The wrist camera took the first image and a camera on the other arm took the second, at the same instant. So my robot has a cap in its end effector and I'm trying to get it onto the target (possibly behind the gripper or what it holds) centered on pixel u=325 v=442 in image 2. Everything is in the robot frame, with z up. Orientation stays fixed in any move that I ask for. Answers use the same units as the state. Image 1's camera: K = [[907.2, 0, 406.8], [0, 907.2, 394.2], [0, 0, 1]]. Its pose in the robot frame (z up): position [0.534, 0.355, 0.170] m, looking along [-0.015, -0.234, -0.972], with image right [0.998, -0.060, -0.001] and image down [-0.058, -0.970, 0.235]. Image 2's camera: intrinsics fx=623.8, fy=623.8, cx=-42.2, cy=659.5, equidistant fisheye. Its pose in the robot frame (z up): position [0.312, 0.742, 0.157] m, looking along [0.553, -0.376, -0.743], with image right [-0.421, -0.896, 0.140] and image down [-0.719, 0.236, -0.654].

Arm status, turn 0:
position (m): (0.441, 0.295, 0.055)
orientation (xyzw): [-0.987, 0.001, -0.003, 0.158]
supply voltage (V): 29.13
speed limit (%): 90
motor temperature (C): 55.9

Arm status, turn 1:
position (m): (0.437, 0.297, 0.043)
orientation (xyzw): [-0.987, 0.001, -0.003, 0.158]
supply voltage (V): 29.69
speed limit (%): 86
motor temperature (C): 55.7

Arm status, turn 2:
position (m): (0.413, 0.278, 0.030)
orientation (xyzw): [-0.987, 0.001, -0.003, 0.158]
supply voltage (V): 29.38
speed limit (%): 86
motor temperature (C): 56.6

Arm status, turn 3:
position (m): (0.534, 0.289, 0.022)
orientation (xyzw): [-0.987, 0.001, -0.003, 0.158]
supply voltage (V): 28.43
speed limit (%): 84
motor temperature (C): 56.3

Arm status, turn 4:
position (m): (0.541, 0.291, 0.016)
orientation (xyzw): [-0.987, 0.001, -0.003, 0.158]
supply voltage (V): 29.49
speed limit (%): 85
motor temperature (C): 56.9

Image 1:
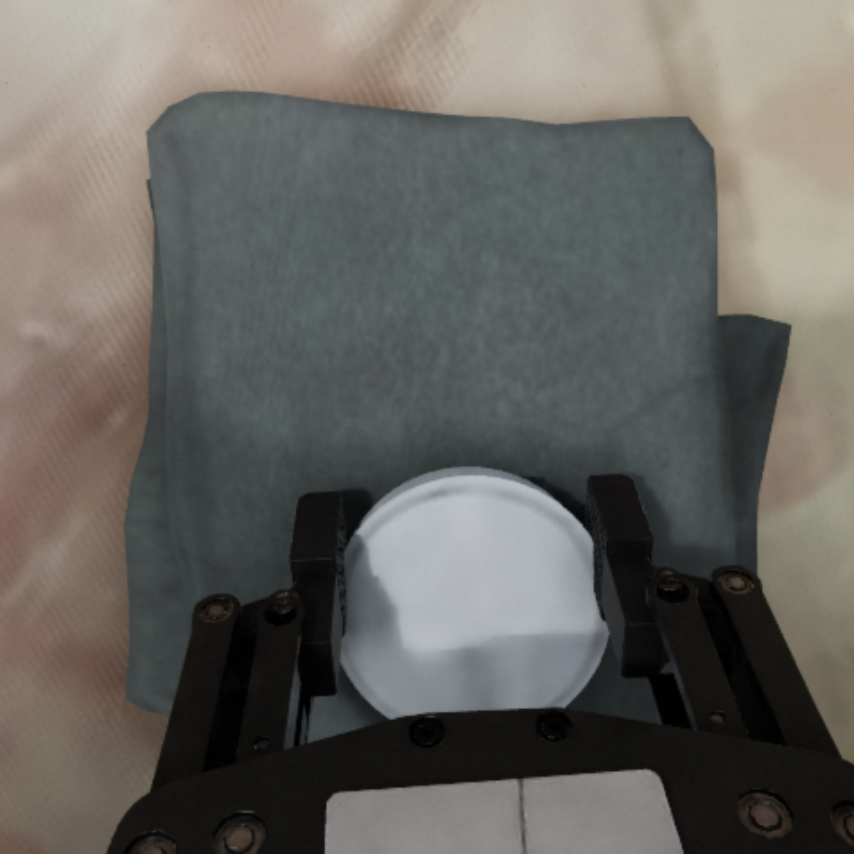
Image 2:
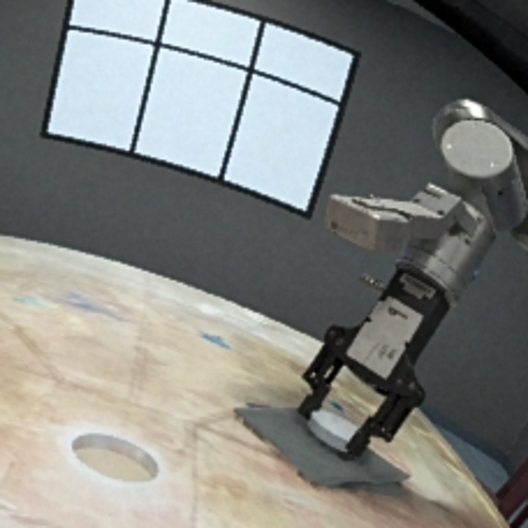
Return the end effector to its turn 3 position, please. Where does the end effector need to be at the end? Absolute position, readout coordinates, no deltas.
(0.534, 0.289, 0.022)
